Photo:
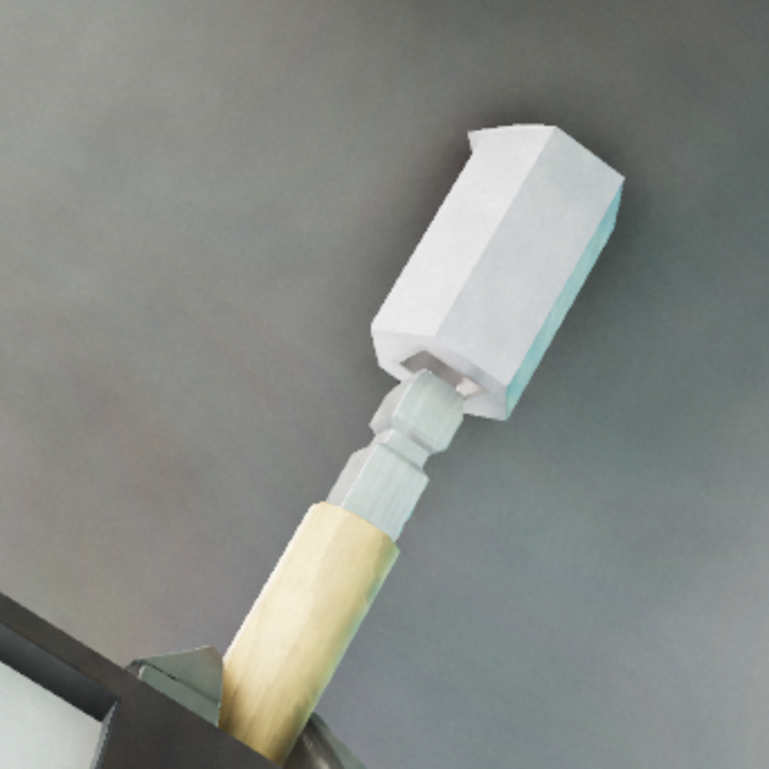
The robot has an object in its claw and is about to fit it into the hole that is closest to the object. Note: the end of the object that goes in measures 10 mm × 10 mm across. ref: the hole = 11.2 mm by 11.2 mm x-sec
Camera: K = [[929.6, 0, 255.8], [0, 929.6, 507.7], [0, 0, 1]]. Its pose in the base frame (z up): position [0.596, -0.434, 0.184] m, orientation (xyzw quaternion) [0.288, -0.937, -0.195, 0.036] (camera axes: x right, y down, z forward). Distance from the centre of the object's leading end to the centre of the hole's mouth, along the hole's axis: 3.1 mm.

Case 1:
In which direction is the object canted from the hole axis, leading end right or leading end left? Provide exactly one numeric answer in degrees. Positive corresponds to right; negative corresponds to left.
0
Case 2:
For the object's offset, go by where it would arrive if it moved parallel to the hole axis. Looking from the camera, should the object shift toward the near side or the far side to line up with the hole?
Far side
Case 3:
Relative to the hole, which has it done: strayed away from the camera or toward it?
toward
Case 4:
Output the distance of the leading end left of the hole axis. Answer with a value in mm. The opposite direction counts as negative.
-0.3
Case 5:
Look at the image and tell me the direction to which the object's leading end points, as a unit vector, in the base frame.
[-0.01, -0.85, -0.53]
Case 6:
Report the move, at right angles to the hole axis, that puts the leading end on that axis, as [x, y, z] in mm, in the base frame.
[-0.6, 1.5, -2.8]
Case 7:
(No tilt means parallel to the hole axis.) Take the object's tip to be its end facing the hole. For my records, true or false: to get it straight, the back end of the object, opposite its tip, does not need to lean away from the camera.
False
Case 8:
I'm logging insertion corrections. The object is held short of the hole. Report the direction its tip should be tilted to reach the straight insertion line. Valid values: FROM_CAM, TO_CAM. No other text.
TO_CAM
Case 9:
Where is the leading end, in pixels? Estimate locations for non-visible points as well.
(435, 386)
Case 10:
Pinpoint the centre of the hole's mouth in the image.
(438, 375)
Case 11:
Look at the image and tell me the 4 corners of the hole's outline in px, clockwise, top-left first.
(397, 363), (424, 349), (482, 388), (451, 399)
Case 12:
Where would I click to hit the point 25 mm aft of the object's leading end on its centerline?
(359, 521)
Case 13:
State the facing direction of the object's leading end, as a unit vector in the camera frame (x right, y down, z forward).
[0.50, -0.84, 0.20]
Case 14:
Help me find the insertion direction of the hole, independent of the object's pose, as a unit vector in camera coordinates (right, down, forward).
[0.51, -0.85, 0.15]
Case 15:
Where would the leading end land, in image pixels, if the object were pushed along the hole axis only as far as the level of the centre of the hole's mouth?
(444, 370)
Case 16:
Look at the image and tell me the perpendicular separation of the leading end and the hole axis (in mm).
3.2
